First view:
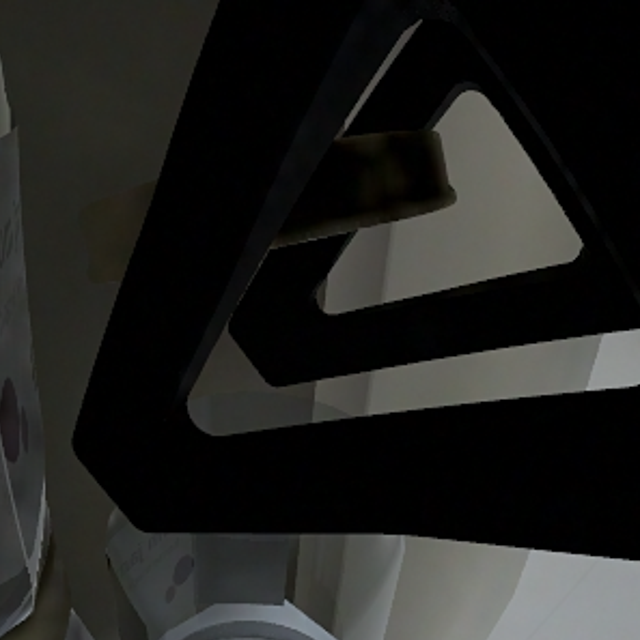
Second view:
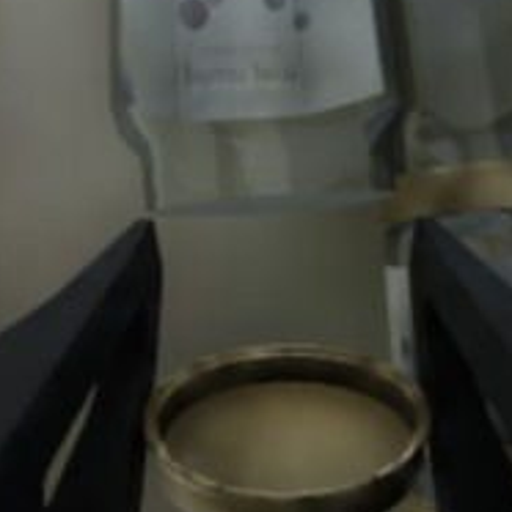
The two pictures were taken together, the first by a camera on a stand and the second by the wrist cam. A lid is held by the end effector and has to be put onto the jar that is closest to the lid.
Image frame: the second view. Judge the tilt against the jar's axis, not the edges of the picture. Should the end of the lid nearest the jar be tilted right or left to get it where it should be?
left
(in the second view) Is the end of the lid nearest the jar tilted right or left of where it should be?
right
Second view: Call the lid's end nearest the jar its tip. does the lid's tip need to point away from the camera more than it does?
yes
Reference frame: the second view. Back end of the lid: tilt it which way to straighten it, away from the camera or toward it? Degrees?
Toward the camera, 19°
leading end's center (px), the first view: (271, 233)
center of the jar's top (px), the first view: (260, 453)
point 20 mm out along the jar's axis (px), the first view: (267, 331)
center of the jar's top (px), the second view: (271, 206)
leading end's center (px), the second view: (286, 406)
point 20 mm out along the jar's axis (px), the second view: (281, 326)
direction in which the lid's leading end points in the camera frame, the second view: [-0.01, -0.99, -0.14]
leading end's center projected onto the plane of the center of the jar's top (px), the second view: (270, 206)
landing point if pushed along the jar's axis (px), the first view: (257, 452)
